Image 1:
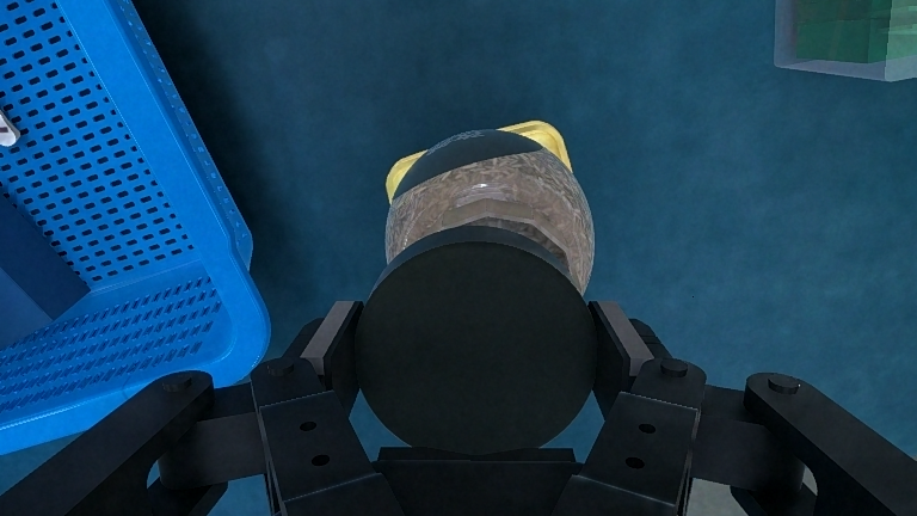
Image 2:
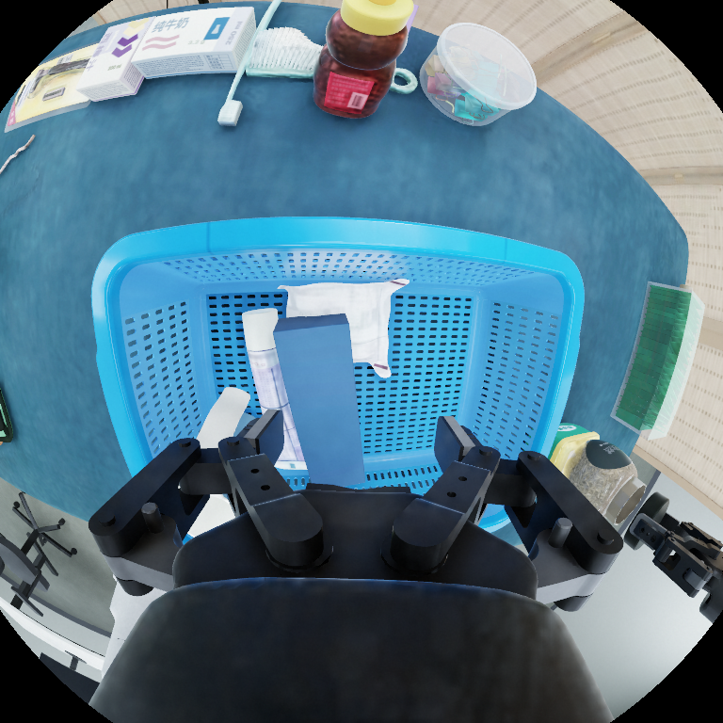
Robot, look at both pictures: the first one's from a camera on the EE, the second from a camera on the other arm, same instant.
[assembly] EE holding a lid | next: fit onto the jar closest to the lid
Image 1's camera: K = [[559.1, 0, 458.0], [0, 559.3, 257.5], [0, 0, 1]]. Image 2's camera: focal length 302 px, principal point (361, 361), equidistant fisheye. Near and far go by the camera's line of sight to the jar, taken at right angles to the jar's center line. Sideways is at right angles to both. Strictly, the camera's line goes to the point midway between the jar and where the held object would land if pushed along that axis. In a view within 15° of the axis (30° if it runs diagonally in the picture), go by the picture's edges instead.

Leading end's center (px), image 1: (475, 330)
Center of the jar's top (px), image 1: (493, 295)
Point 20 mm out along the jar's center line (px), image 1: (495, 325)
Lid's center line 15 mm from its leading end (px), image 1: (475, 354)
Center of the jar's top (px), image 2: (631, 505)
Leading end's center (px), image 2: (641, 516)
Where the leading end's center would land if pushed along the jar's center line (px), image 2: (628, 506)
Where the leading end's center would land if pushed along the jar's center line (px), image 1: (474, 297)

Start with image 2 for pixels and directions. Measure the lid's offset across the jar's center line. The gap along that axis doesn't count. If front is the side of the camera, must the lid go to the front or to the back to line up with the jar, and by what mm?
To the back, 5.6 mm.

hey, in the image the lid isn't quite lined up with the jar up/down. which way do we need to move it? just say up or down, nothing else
up

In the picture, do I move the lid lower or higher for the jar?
Move it higher in the picture.

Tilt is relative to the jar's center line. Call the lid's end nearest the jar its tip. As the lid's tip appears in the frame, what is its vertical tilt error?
Tip tilted down

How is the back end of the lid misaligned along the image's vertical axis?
Tilted up
